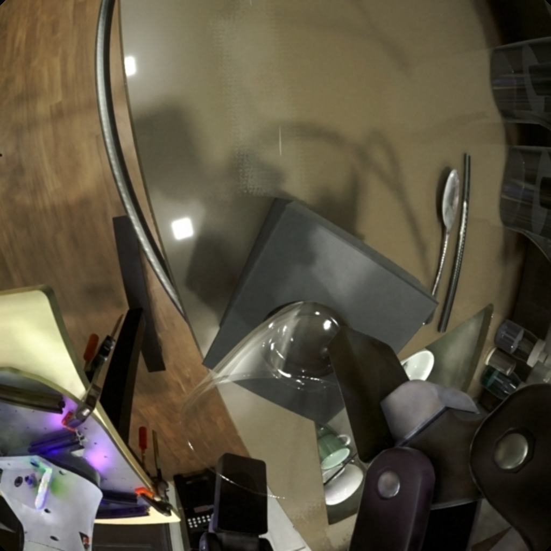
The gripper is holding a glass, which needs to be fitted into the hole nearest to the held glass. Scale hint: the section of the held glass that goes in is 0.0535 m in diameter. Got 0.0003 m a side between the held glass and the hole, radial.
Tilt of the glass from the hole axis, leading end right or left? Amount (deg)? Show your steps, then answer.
Leading end at (309, 337)
50 mm back along its center line: (298, 404)
If it were straight, that would be at (301, 403)
The difference has a component of 2.1 px left
At about 2.55 px/mm, that's 2.1 / 2.55 = 0.8 mm
Its rear end leans asin(0.8 / 50) = 1° that way, so its leading end points right
=> right, 1°
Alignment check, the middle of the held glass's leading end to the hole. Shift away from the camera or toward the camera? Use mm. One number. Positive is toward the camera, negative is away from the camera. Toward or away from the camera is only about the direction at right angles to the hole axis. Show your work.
Leading end at (309, 337), hole at (303, 344)
Gap along the axis ≈ 2.5 mm
Pushed straight in, it lands at (309, 334)
Its miss has a component of 9.8 px toward the camera
Scale that way ≈ 1.49 px/mm
Offset = 9.8 / 1.49 = 6.6 mm
=> -6.6
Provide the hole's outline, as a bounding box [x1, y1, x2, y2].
[257, 300, 351, 379]
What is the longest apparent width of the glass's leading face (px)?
82 px
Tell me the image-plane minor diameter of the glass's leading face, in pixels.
69 px
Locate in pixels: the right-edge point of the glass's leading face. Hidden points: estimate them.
(350, 341)
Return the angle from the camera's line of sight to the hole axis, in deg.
34°
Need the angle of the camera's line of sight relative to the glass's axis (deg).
33°
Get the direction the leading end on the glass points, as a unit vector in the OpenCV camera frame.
[0.19, -0.33, 0.92]
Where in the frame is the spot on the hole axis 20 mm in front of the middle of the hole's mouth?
(300, 365)
